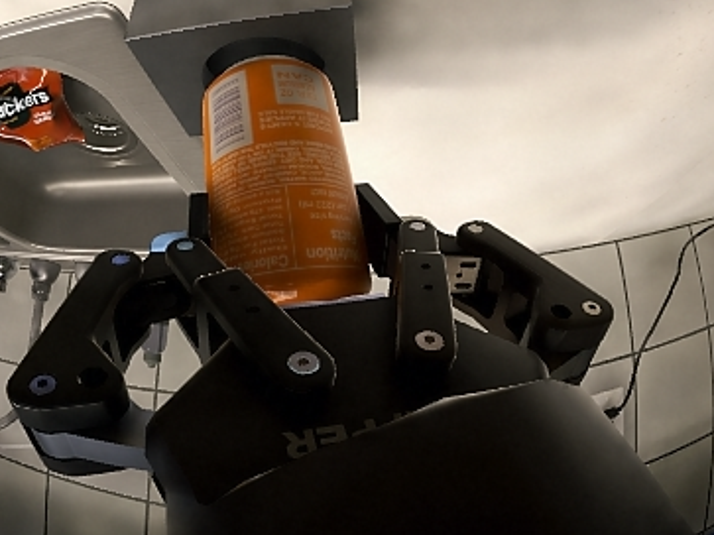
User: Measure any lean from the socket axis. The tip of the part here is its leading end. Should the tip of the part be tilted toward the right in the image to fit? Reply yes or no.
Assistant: yes
